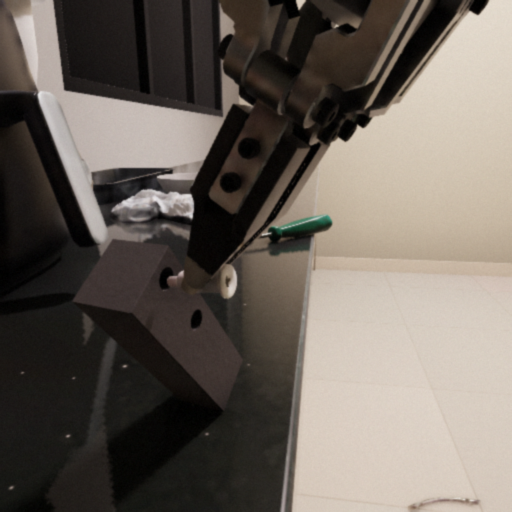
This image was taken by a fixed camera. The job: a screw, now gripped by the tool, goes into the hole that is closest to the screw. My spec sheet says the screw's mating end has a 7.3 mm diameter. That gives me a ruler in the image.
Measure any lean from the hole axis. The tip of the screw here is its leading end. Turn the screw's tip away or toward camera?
toward

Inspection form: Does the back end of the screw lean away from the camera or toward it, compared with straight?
The back end leans 3° toward the camera.

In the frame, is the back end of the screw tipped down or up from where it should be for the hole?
up

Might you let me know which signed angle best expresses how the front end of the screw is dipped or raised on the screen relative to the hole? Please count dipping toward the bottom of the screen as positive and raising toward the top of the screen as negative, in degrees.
+7°

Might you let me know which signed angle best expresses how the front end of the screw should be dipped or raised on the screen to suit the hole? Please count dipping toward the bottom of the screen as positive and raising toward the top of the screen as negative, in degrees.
-7°

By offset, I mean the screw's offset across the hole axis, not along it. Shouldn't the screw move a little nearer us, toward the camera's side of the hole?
No

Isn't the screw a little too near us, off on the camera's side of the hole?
Yes

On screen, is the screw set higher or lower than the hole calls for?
lower

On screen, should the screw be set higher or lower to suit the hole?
higher
